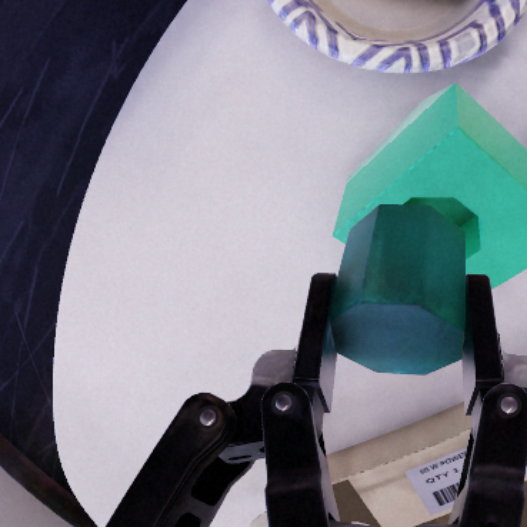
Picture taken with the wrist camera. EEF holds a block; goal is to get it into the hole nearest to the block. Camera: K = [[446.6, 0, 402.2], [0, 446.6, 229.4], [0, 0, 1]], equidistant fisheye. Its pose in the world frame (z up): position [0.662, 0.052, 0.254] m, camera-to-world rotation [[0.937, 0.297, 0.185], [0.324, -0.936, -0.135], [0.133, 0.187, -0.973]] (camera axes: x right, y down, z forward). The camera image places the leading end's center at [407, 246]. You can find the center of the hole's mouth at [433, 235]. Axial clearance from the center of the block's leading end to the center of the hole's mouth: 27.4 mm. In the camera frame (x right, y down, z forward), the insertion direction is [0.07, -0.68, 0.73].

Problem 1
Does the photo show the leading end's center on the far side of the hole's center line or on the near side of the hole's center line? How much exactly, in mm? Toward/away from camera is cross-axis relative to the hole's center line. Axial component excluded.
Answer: 20.0 mm to the near side
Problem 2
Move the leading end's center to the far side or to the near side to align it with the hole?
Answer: far side
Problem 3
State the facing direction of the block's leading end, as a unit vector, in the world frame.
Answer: [0.02, 0.58, -0.81]
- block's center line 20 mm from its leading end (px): [402, 292]
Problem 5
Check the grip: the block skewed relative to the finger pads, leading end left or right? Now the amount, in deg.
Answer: 5° right
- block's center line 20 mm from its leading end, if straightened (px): [403, 292]
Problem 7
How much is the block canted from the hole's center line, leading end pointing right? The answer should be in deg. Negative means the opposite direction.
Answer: 1
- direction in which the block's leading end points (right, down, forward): [0.10, -0.69, 0.72]
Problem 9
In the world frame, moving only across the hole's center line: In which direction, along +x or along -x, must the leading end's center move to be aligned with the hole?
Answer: +x
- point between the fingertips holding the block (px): [399, 287]
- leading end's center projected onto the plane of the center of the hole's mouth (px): [412, 196]
